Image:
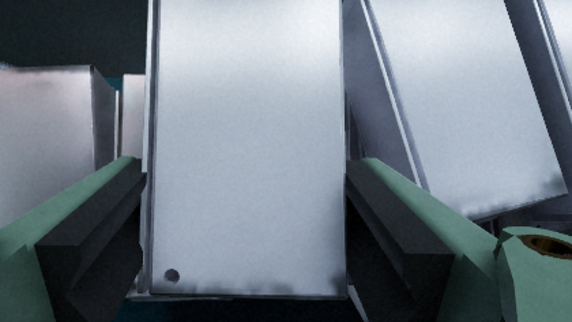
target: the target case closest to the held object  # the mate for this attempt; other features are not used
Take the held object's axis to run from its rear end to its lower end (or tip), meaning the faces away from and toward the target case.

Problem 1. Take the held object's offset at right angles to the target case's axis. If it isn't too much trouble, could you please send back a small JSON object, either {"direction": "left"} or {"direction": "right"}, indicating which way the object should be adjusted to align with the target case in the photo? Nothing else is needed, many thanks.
{"direction": "right"}
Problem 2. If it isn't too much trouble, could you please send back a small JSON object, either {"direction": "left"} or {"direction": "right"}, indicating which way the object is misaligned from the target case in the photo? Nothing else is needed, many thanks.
{"direction": "left"}
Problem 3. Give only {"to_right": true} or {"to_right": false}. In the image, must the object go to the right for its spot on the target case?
{"to_right": true}
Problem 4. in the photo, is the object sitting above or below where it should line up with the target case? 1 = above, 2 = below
2
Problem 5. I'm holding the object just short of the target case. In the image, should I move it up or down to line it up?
up
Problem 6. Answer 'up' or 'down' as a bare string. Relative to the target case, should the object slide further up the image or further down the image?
up
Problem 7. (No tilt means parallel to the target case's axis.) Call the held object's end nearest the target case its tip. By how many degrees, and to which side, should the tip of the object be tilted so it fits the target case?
5° to the left
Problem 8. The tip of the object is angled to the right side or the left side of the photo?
It is angled to the right side.
